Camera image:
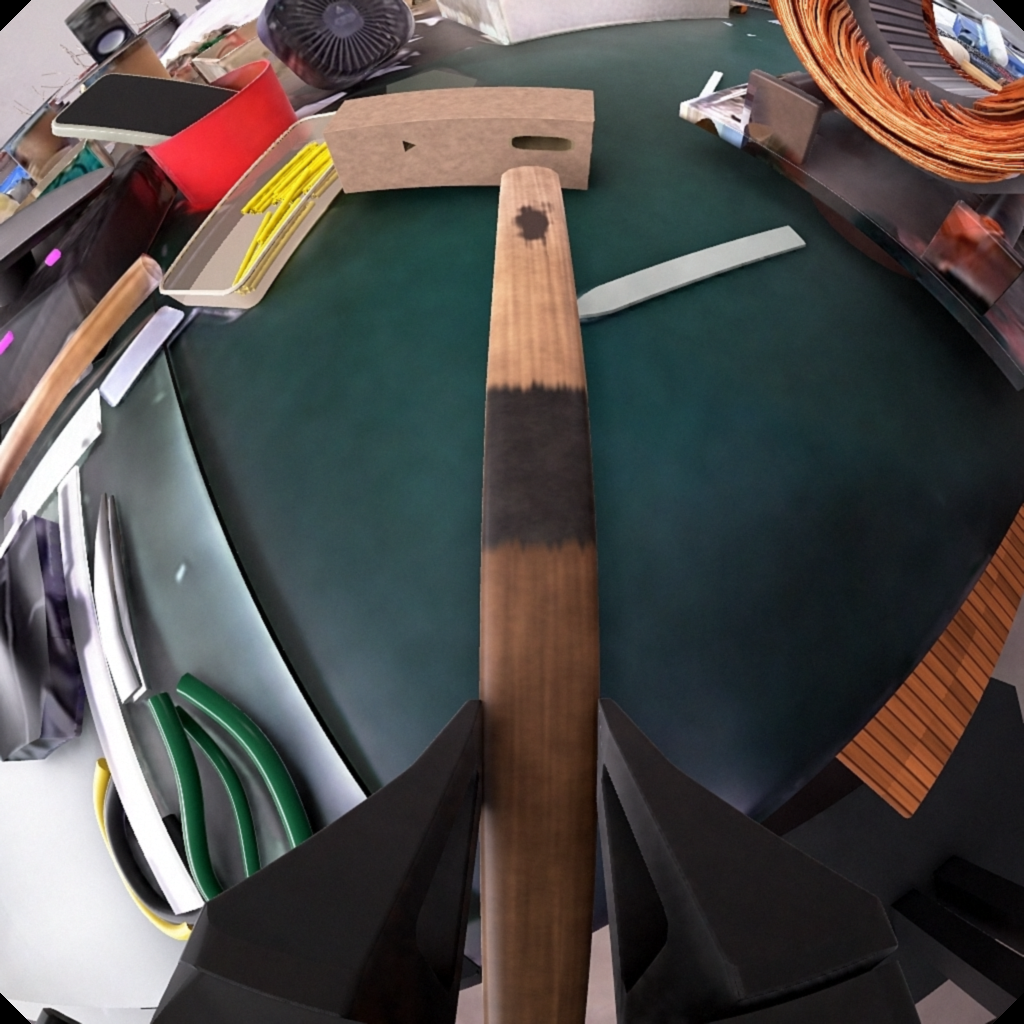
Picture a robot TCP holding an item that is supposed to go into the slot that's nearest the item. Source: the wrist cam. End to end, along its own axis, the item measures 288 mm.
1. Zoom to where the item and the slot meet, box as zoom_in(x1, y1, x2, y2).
zoom_in(390, 90, 620, 320)
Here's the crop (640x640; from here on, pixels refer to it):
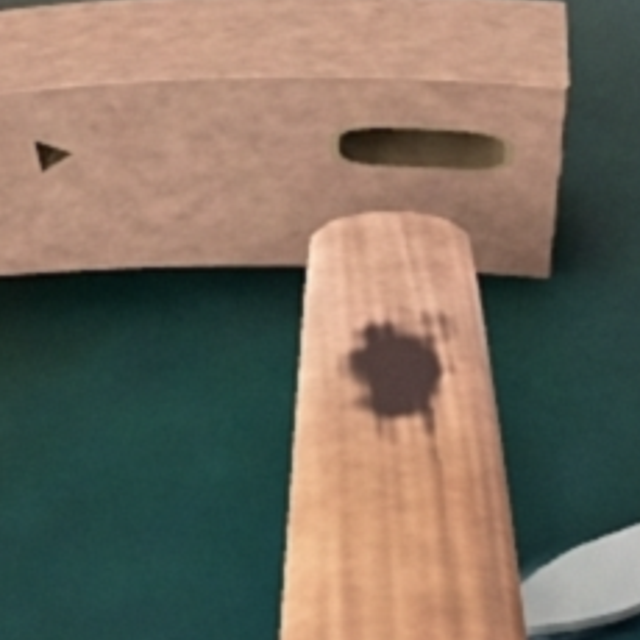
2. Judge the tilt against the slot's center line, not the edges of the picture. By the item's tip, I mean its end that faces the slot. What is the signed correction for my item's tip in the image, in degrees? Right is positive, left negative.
5°
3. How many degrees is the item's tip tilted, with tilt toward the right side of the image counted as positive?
-5°
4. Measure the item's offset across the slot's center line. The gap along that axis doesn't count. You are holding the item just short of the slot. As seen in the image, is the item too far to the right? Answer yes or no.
No
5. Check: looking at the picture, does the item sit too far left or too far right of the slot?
Too far left
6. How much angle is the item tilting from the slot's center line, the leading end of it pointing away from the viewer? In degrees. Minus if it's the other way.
2
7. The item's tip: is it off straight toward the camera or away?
Away, by 2°.
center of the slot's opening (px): x=421, y=148
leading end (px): x=389, y=216
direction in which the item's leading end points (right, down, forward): [0.00, -0.96, 0.28]
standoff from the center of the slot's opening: 20.8 mm
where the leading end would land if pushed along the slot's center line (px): x=399, y=147
